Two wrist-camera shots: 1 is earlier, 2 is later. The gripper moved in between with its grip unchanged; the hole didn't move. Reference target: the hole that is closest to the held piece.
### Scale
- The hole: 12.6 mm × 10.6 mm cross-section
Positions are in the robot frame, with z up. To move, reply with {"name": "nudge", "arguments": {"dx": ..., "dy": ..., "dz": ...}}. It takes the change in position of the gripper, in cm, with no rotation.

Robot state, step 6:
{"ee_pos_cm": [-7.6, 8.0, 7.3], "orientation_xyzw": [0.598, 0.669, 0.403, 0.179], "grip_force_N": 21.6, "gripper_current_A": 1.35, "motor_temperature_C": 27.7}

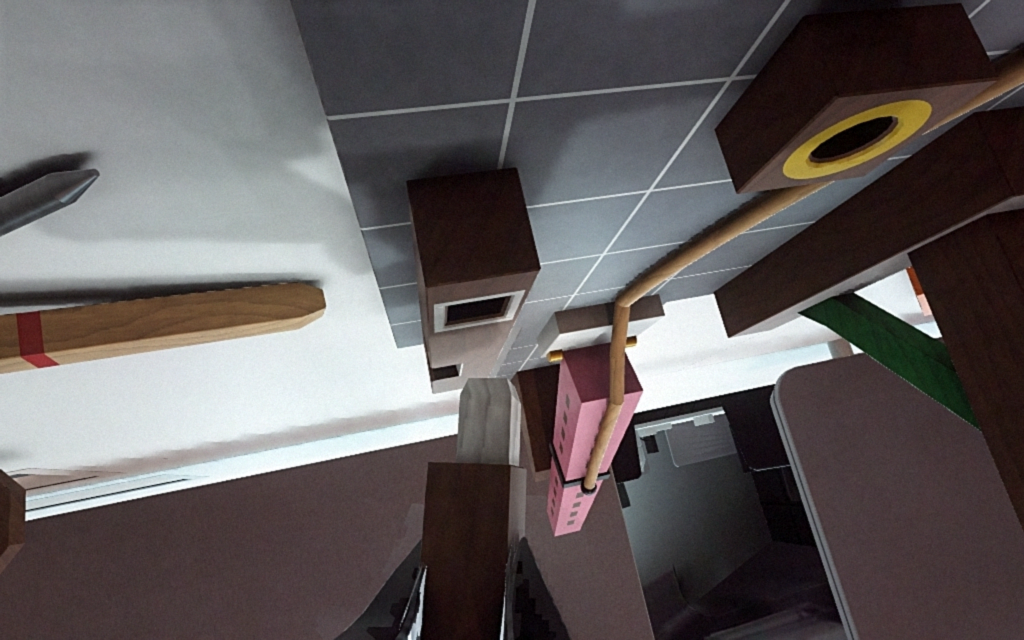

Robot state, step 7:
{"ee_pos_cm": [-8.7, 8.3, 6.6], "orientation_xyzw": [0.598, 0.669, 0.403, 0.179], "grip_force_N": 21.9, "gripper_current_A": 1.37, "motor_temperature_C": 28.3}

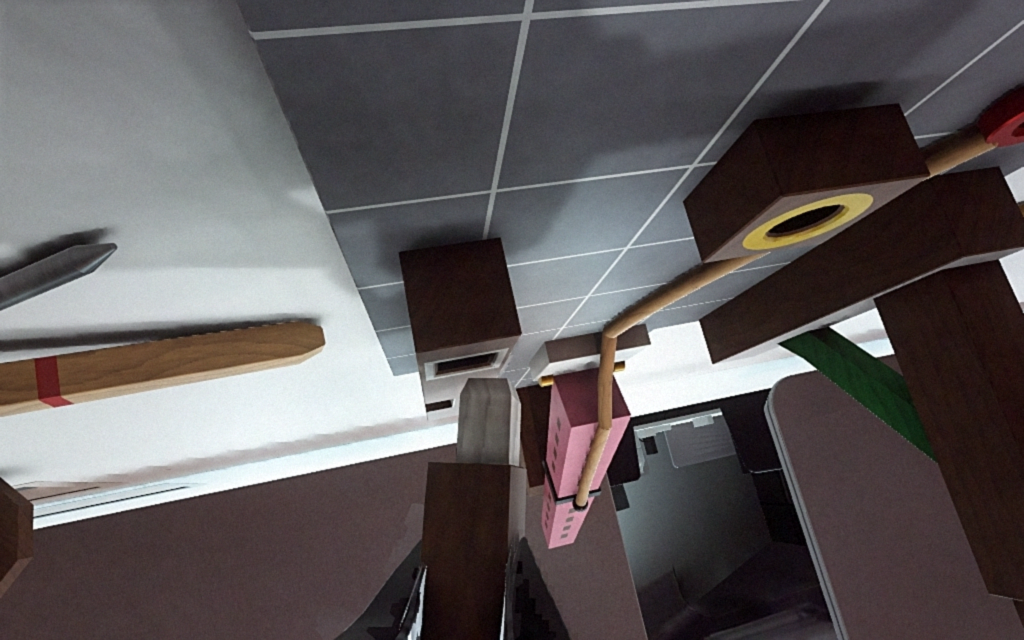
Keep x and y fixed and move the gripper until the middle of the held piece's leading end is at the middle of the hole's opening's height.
{"name": "nudge", "arguments": {"dx": 0.0, "dy": 0.0, "dz": -0.4}}
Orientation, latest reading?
[0.598, 0.669, 0.403, 0.179]
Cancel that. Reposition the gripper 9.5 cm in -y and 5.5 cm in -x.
{"name": "nudge", "arguments": {"dx": -5.5, "dy": -9.5, "dz": 0.0}}
